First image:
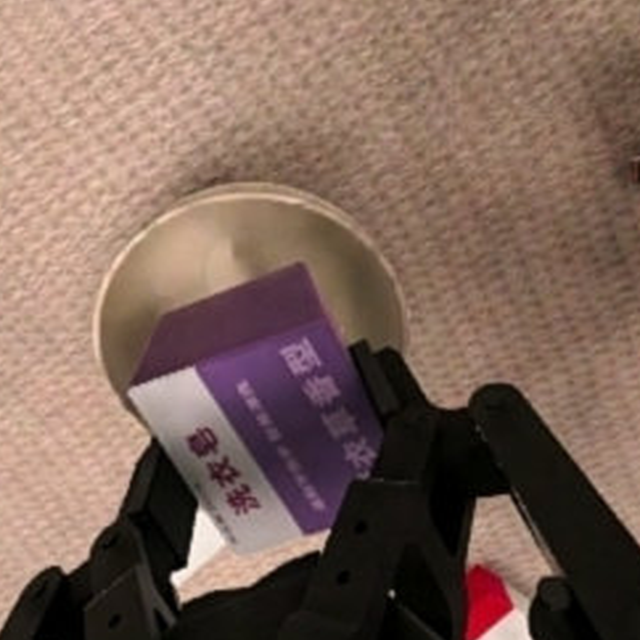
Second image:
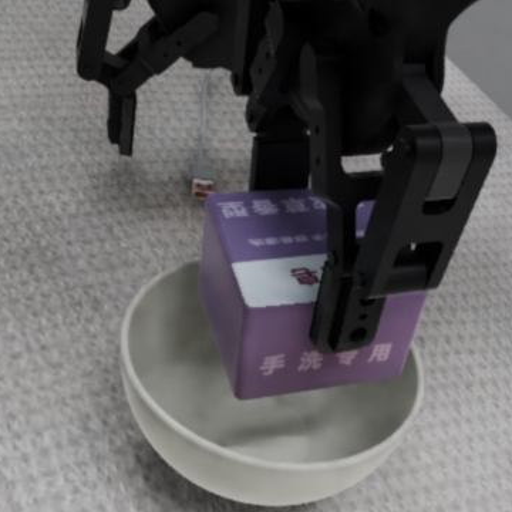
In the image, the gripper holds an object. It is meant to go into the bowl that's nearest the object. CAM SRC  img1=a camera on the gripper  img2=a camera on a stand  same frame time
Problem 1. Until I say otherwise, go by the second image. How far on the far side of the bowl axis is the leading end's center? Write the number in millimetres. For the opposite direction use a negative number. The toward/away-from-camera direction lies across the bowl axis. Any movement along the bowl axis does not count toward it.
8

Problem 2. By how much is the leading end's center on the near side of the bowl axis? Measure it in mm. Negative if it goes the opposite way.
-8

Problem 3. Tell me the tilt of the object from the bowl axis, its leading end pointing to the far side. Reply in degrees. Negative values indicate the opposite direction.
2

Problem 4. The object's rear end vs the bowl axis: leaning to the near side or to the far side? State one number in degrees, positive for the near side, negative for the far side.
2

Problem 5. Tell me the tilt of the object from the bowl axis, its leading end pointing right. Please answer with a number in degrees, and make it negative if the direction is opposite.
0

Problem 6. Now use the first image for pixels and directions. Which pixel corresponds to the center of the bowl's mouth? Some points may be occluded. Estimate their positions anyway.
(251, 342)

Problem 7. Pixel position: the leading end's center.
(270, 360)

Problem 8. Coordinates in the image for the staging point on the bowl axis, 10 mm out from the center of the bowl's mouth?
(250, 358)

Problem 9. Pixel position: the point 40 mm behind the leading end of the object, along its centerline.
(266, 442)

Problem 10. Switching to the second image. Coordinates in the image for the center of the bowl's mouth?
(278, 347)

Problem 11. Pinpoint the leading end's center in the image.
(298, 336)

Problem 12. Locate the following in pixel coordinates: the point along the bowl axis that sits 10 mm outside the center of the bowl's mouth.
(283, 328)

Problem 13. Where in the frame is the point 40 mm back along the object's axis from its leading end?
(320, 259)

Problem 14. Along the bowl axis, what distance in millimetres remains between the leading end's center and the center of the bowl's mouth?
2 mm

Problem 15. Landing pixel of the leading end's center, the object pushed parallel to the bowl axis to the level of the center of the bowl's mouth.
(297, 339)

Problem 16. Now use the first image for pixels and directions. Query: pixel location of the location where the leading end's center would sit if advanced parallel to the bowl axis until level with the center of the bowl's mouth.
(270, 357)
